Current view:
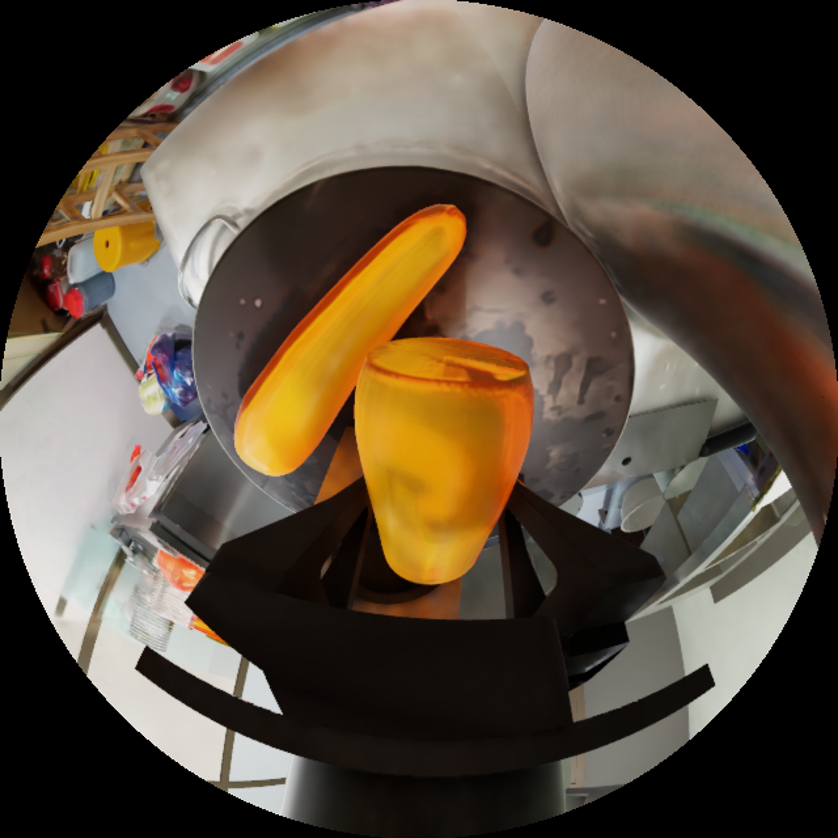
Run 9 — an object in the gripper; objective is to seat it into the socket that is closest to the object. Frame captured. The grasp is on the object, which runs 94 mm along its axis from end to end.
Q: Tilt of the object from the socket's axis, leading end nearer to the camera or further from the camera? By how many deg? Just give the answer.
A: 11° nearer
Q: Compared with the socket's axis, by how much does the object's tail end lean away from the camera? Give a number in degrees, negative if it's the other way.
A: 11
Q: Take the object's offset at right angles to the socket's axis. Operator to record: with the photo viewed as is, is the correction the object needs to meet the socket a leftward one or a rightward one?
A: Leftward
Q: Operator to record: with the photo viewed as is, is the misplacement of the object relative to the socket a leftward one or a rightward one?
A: Rightward
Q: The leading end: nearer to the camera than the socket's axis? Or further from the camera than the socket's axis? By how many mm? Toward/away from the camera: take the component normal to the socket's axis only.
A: 1 mm nearer
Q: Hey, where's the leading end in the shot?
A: [431, 548]
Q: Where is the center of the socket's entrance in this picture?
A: [392, 551]
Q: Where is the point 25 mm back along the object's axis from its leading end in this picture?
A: [435, 515]
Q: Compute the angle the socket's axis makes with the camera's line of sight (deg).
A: 24
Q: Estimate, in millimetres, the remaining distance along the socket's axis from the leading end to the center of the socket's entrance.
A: 5 mm
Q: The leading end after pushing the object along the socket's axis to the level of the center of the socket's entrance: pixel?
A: [431, 552]
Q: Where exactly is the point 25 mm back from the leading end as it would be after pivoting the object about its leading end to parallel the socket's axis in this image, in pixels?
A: [434, 524]
